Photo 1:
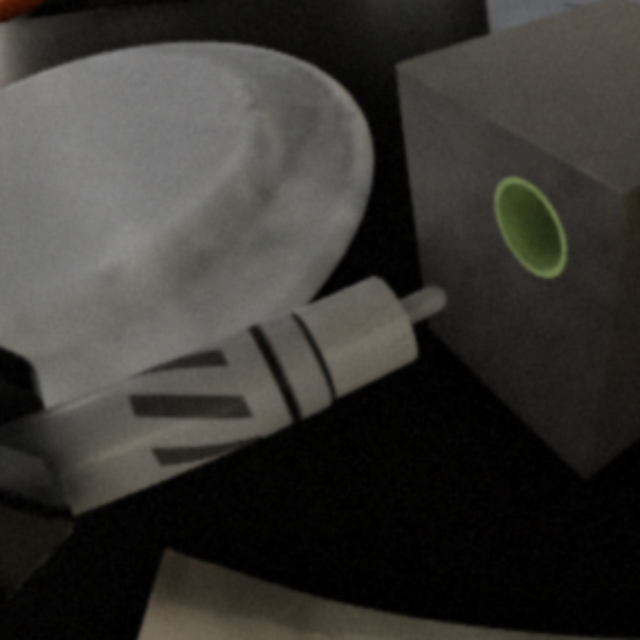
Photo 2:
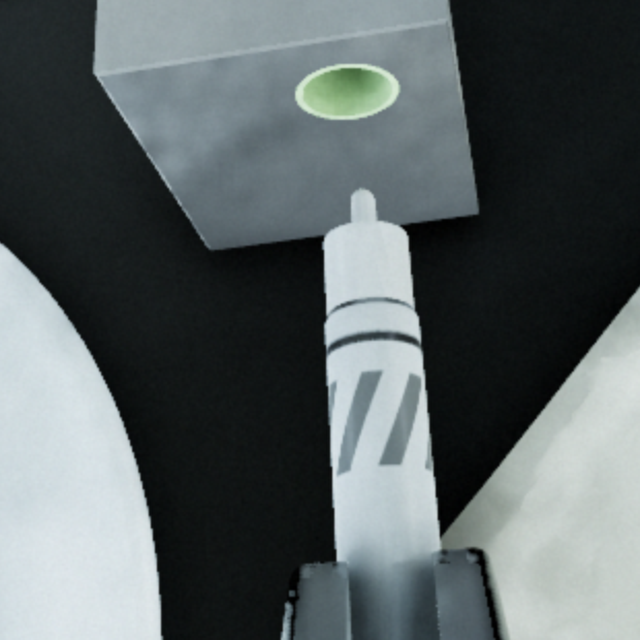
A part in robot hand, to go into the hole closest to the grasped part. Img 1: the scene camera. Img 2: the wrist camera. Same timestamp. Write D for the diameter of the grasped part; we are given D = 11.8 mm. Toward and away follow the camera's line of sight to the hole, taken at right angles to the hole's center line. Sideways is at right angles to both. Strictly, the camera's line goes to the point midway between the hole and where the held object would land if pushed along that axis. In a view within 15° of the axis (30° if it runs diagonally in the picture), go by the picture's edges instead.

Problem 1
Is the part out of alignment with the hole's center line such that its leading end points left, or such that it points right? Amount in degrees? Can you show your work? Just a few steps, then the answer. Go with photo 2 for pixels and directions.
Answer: Leading end at [362, 190]
50 mm back along its center line: [391, 586]
If it were straight, that would be at [396, 587]
The difference has a component of 5.6 px left
At about 8.96 px/mm, that's 5.6 / 8.96 = 0.6 mm
Its rear end leans asin(0.6 / 50) = 1° that way, so its leading end points right
Answer: Right, 1°
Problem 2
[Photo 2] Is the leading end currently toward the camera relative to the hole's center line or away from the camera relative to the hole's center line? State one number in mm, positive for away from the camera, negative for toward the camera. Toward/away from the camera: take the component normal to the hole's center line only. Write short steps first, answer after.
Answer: Photo 2: leading end at [362, 190], hole at [347, 92]
Photo 1: leading end at [444, 293], hole at [528, 228]
Let g be the gap along the axis, d the offset away from photo 2's camera, and s the offset to the right in photo 2
s ≈ 0.9 mm
In photo 2 it looks 13.2 mm out along the axis: 0.85 g + 0.53 d = 13.2
In photo 1 it looks 2.4 mm across the axis (down is positive): 0.61 d + 0.79 s = 2.4
Solving: g = 13.8 mm, d = 2.8 mm
Answer: +2.8
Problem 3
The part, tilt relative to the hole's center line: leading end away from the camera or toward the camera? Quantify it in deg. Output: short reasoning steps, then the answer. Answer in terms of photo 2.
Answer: If it were straight, the part would be seen about 63° from end-on
It's seen about 62° from end-on
Its rear end leans 63 - 62 = 1° toward the camera, so its leading end points away from the camera
Answer: Away, 1°
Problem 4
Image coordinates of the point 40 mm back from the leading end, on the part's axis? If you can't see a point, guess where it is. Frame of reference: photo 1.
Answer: [134, 433]
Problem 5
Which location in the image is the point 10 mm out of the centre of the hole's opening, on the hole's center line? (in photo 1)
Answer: [466, 260]
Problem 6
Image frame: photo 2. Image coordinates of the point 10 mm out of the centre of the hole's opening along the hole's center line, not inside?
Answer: [352, 155]
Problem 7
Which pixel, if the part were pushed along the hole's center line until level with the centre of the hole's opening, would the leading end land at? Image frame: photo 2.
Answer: [354, 102]
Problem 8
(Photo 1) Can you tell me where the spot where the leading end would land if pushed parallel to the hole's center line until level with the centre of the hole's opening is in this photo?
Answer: [531, 247]
